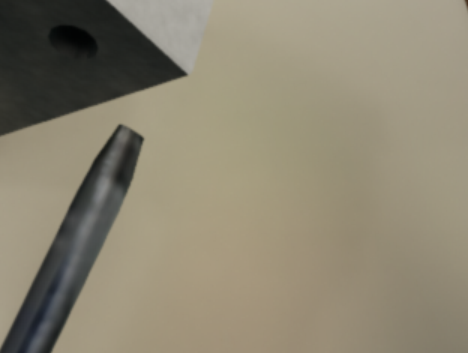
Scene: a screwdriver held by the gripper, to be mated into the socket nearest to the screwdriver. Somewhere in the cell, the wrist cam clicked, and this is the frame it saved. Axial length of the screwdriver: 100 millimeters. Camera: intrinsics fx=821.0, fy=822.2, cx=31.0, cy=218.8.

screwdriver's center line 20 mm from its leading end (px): (52, 292)
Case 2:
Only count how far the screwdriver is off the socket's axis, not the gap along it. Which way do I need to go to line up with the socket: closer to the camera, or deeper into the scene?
Deeper into the scene.
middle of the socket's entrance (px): (73, 42)
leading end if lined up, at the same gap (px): (44, 118)
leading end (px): (131, 131)
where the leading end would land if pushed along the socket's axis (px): (157, 52)
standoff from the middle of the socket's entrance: 11.2 mm
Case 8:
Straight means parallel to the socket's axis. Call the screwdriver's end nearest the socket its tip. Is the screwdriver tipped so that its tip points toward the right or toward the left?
Its tip points toward the right.
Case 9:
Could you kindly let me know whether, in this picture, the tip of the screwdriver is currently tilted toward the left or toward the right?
The tip is tilted toward the right.
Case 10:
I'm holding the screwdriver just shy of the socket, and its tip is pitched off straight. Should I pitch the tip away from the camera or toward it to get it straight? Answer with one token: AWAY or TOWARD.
AWAY
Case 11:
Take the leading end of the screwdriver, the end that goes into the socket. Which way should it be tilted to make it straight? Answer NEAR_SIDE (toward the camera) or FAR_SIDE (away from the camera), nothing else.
FAR_SIDE
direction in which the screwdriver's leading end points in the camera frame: [0.45, -0.88, 0.17]
